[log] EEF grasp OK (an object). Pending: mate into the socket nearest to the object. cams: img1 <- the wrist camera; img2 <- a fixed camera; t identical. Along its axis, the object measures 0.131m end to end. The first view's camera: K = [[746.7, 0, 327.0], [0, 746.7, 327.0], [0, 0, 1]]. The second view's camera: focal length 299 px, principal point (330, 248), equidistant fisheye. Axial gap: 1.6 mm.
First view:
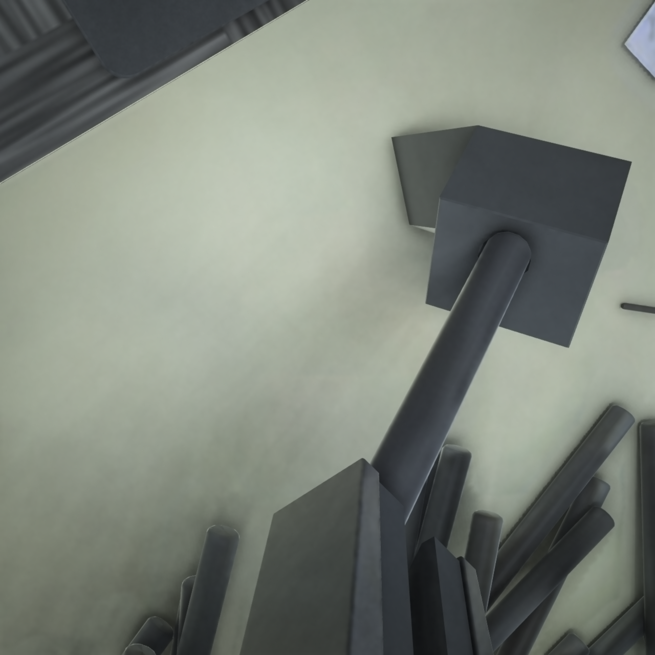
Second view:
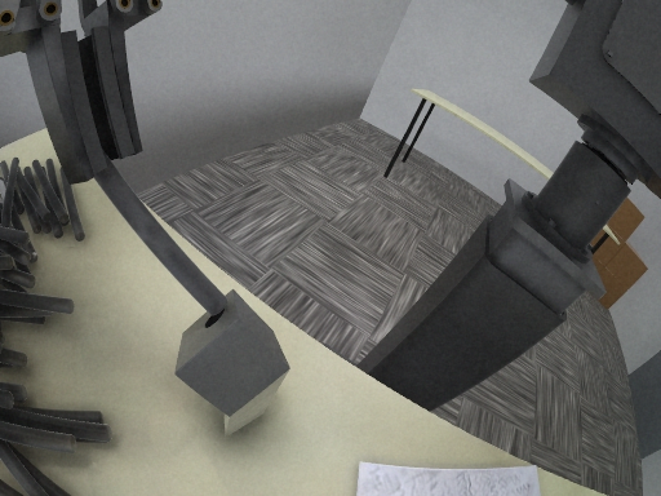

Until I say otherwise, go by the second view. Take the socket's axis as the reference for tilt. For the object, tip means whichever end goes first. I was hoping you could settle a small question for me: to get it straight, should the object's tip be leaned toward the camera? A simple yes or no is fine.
No

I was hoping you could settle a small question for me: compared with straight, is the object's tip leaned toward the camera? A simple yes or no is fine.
Yes

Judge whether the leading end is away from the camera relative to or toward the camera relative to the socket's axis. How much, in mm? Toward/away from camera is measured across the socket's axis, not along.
3 mm toward

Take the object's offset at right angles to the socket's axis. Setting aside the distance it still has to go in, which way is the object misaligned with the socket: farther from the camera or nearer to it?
Nearer
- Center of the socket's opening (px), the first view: (503, 258)
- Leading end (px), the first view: (510, 246)
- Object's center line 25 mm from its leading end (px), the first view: (475, 316)
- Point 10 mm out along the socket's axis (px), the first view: (492, 284)
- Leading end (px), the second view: (221, 308)
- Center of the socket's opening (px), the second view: (214, 317)
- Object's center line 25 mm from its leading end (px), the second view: (183, 269)
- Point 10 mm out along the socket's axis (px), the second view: (200, 302)
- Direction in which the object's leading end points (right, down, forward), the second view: [0.60, 0.74, 0.30]
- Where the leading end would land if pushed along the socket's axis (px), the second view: (223, 310)
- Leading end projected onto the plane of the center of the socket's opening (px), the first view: (512, 242)

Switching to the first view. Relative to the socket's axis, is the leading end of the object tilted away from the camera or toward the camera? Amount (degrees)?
2 degrees toward

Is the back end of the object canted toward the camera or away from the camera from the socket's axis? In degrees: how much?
2 degrees away

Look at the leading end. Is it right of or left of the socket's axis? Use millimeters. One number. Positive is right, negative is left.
0

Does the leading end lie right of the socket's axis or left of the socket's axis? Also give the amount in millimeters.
0 mm

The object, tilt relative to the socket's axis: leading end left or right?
Right
